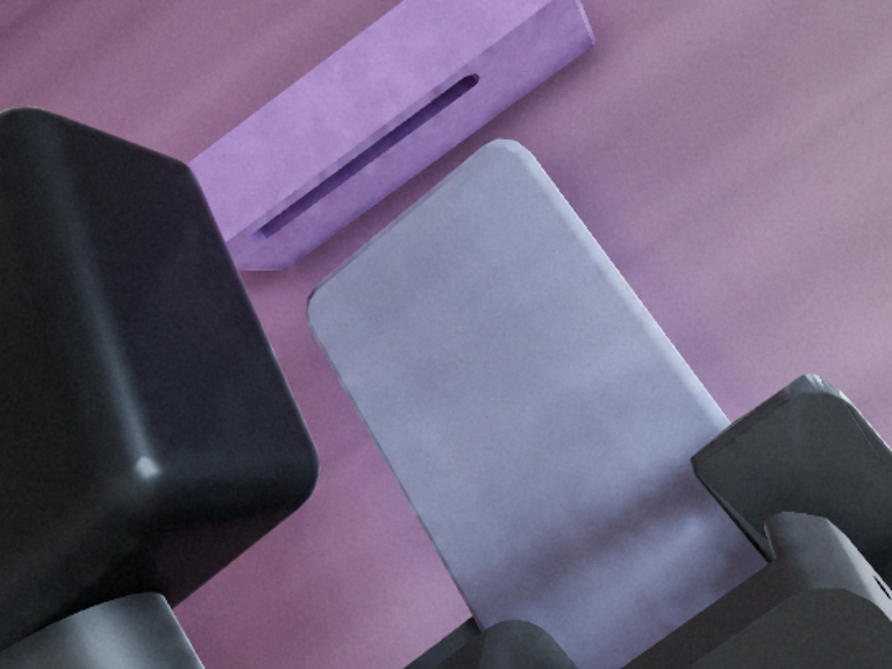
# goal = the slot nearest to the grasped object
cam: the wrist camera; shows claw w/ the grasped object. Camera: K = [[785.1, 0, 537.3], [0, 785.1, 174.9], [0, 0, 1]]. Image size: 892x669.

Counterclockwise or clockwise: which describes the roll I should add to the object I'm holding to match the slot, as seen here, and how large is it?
Clockwise, 5°.
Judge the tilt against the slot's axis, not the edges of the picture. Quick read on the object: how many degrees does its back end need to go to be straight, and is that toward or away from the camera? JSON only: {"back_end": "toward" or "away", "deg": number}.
{"back_end": "away", "deg": 7}
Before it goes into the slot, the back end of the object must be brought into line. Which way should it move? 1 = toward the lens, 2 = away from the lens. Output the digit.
2
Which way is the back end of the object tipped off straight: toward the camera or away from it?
The back end is tipped toward the camera.
